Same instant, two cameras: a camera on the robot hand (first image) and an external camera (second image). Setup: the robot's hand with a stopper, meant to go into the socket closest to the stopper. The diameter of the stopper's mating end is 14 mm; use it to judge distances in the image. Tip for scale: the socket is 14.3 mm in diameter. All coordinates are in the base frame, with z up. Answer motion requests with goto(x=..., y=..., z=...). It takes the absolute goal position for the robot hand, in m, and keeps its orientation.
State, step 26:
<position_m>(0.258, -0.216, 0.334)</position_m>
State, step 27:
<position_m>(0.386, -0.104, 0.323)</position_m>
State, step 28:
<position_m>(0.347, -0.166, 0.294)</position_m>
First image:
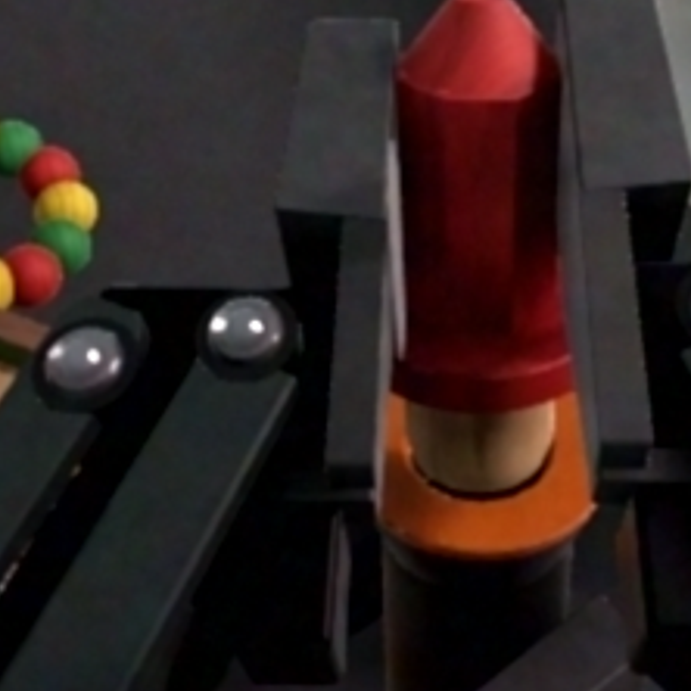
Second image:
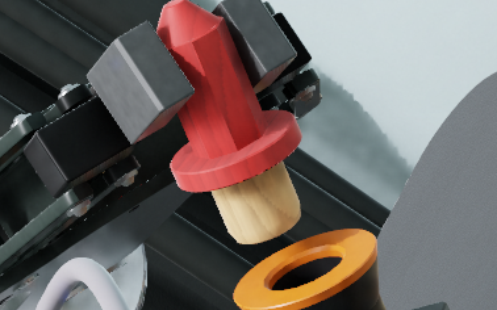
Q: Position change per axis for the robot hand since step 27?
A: (-0.039, -0.062, -0.029)

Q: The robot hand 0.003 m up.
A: goto(x=0.347, y=-0.166, z=0.297)
